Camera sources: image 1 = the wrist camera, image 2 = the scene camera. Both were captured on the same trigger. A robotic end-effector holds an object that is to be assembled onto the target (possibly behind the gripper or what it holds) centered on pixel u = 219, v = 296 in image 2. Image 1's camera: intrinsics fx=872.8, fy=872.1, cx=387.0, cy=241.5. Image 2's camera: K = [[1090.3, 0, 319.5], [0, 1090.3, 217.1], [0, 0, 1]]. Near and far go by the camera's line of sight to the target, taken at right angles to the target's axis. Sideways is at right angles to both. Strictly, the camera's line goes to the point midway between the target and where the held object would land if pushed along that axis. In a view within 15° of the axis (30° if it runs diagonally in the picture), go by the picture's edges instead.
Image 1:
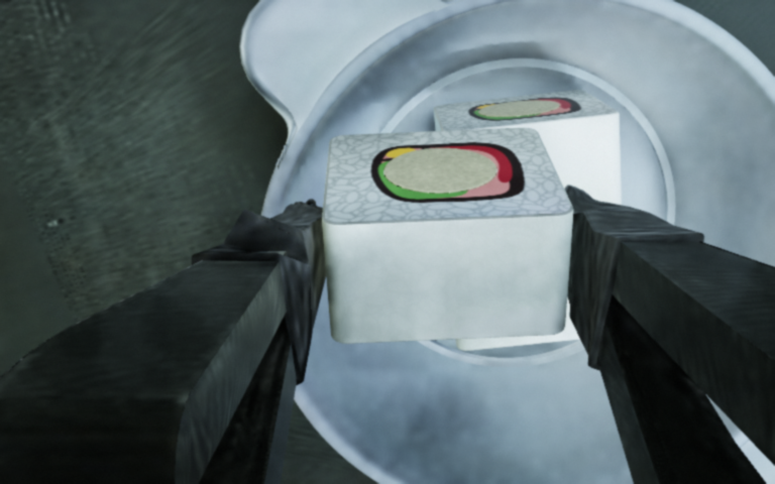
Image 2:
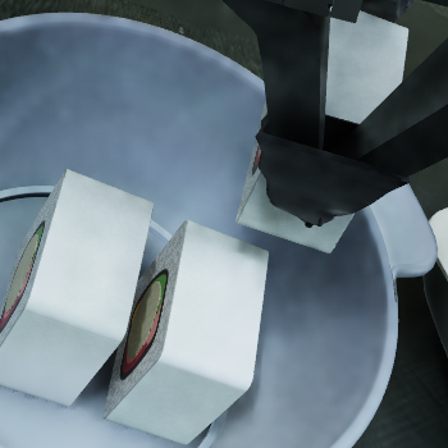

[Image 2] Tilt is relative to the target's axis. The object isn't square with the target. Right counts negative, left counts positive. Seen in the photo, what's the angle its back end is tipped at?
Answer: 9°
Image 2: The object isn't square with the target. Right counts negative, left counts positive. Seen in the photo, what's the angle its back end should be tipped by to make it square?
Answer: -9°
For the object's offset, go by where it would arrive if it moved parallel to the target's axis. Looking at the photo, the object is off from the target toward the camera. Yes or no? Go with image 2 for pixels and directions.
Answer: No
